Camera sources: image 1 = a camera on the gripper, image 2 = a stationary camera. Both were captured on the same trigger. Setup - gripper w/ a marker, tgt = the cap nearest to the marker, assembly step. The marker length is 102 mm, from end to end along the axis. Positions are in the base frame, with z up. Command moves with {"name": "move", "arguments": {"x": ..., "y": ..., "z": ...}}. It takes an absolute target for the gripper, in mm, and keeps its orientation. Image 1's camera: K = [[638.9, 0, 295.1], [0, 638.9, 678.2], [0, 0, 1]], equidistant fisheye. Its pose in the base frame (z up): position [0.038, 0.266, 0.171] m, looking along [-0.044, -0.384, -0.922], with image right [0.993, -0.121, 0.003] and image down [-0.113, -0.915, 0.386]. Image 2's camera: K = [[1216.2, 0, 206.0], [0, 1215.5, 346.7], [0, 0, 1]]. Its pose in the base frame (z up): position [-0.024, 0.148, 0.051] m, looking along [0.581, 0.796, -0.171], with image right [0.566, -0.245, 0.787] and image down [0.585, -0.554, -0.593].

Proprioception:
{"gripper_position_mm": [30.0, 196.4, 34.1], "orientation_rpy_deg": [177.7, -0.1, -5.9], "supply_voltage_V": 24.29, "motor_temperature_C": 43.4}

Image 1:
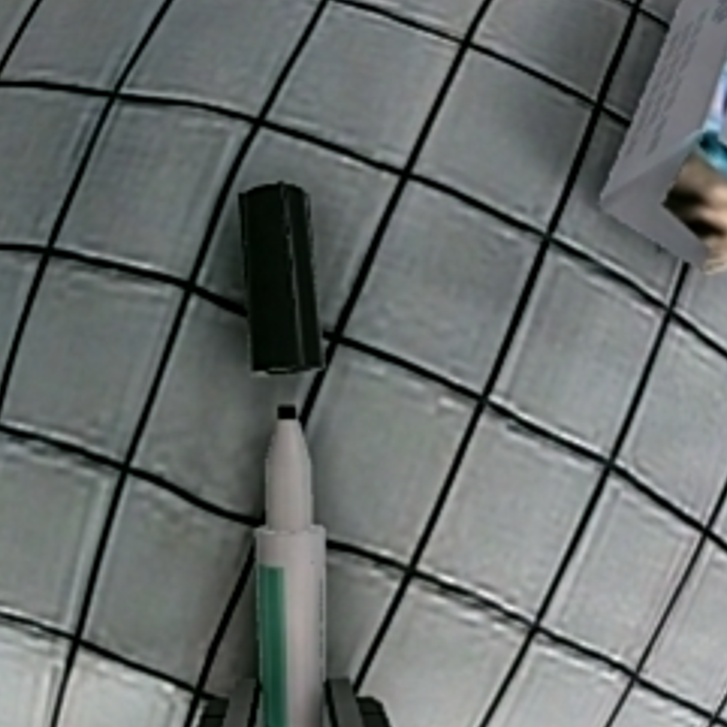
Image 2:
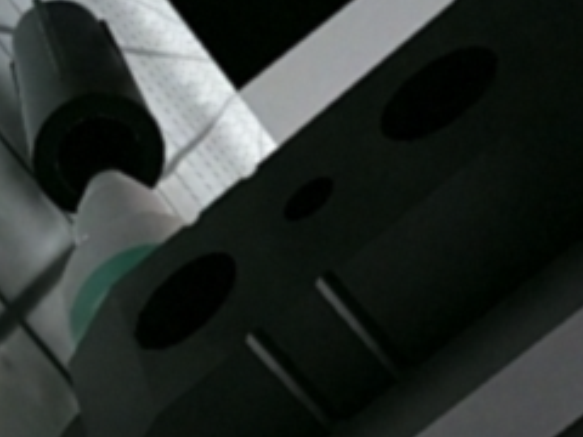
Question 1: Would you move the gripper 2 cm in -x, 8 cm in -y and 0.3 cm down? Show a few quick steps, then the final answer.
Now at [30.0, 196.4, 34.1]
Move by [-20.0, -80.0, -3.0]
x: 30.0 - 20.0 = 10.0
y: 196.4 - 80.0 = 116.4
z: 34.1 - 3.0 = 31.1
Answer: {"name": "move", "arguments": {"x": 10.0, "y": 116.4, "z": 31.1}}
